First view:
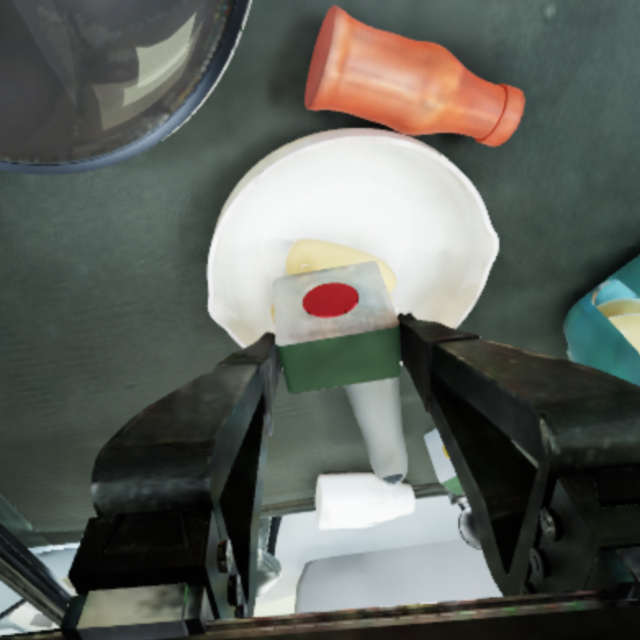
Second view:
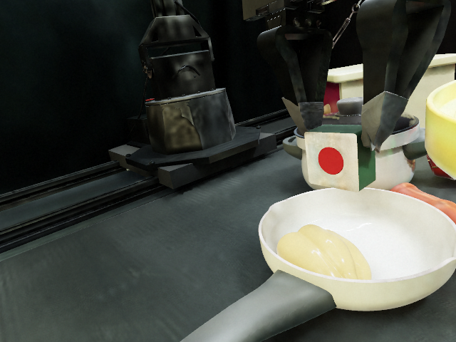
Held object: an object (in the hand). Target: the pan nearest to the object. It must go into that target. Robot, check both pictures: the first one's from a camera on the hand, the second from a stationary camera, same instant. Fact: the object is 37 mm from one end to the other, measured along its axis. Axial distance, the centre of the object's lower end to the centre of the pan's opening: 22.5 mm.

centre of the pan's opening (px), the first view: (349, 279)
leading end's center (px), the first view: (328, 292)
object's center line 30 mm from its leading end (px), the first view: (338, 347)
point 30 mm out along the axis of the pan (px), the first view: (362, 324)
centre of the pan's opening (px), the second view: (347, 223)
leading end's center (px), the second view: (341, 182)
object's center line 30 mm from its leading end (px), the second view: (338, 139)
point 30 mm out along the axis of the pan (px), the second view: (345, 180)
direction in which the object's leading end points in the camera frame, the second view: [0.17, 0.94, 0.30]
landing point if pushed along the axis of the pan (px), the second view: (342, 212)
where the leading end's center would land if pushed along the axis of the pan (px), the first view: (321, 260)
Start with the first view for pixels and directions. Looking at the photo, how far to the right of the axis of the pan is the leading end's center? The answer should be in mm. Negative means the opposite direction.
-9.3
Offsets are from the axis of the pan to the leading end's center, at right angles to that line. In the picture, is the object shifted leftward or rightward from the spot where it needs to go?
It's shifted leftward.
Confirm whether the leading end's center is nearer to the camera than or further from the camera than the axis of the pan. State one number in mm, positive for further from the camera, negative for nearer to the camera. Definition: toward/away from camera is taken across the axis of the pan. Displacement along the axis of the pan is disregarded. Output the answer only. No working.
-12.4
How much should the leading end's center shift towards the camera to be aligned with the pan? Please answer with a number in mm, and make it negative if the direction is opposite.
-12.4
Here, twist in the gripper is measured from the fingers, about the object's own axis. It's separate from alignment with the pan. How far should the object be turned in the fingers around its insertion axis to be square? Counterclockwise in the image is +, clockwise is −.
-4.3°
